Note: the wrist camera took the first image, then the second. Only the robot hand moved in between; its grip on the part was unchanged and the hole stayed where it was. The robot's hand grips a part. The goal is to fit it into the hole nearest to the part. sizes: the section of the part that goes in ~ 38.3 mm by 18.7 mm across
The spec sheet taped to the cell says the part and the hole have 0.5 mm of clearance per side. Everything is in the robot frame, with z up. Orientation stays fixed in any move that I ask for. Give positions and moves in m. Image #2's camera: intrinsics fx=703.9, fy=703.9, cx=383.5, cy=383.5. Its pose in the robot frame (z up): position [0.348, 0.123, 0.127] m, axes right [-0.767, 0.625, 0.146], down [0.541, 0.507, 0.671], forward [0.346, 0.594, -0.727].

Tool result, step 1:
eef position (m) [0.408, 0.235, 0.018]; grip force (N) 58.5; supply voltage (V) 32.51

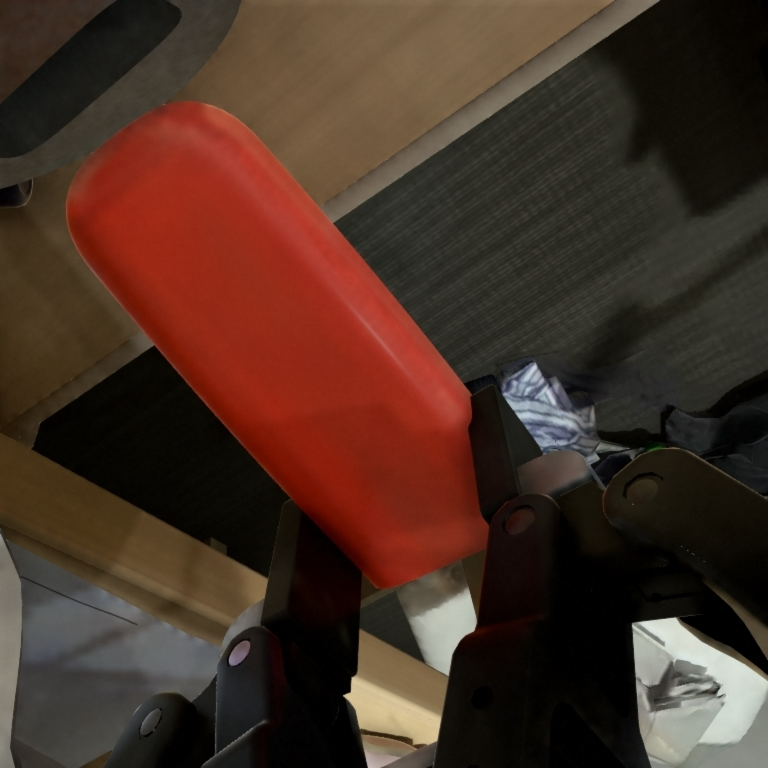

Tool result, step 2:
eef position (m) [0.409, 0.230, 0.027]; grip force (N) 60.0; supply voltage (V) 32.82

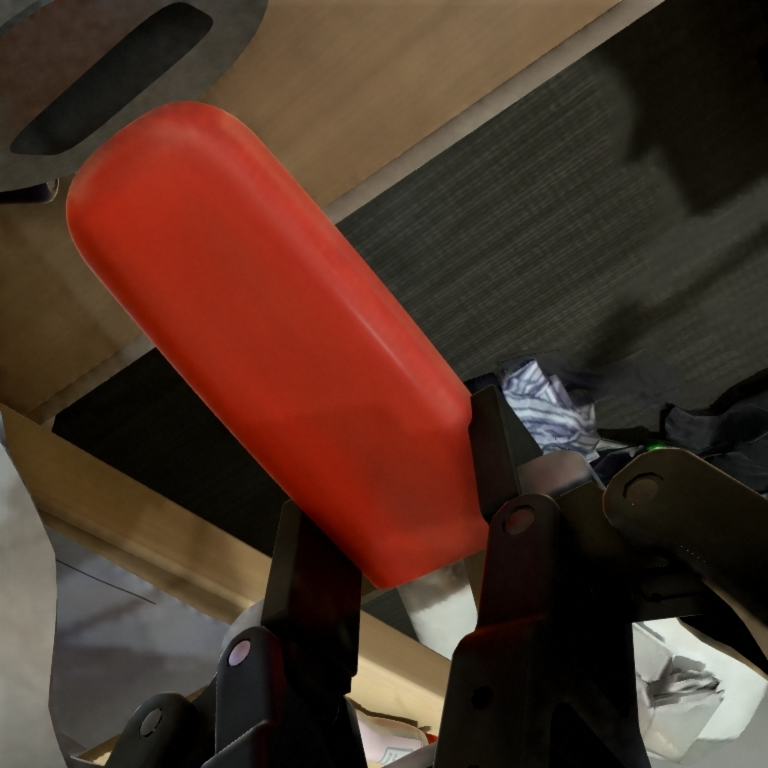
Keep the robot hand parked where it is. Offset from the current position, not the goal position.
[0.000, 0.000, 0.000]
